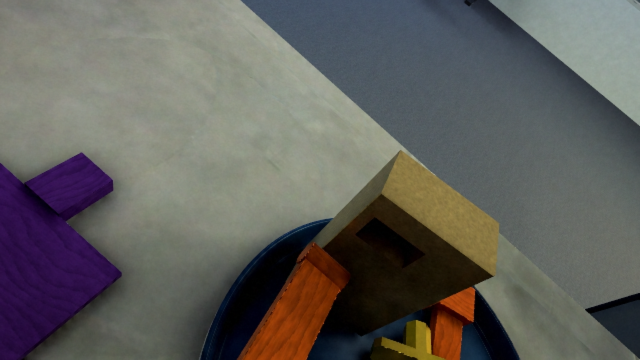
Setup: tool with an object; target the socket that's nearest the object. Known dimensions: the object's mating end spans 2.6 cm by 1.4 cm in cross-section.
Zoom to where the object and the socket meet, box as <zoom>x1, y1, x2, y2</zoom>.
<zoom>190, 80, 470, 360</zoom>
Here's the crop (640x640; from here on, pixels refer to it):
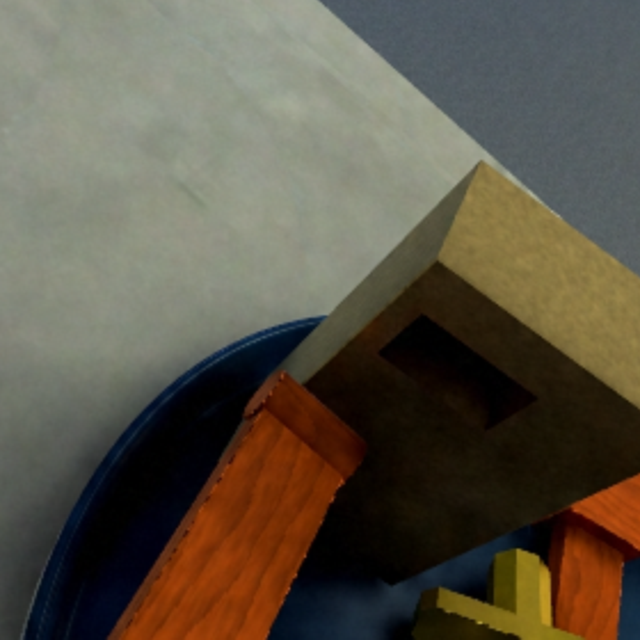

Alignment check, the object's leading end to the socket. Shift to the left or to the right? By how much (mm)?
Right, 25 mm

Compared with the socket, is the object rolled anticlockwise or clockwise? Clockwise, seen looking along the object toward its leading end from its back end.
Clockwise

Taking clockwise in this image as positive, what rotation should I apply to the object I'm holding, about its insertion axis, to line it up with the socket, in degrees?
-6°

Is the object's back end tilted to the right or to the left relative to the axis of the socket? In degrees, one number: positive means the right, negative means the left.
-2

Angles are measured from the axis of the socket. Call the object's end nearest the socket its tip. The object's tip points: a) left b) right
b

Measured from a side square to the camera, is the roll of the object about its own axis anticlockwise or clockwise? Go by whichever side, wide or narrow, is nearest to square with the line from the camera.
Clockwise

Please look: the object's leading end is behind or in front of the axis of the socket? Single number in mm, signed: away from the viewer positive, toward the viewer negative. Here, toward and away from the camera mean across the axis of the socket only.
18

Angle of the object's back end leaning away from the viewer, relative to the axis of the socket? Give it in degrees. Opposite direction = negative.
-2

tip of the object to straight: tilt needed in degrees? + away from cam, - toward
-2°

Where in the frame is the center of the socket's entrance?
(454, 375)

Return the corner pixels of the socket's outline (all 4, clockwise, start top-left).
(376, 353), (422, 313), (538, 398), (484, 431)

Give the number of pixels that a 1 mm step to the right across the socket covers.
4.6

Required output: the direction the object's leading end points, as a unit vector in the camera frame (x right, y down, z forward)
[0.42, -0.56, 0.72]

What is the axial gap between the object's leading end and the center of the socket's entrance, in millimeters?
12 mm

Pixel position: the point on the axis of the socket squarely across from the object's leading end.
(440, 414)

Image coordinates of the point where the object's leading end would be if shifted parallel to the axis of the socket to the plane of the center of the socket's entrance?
(335, 371)
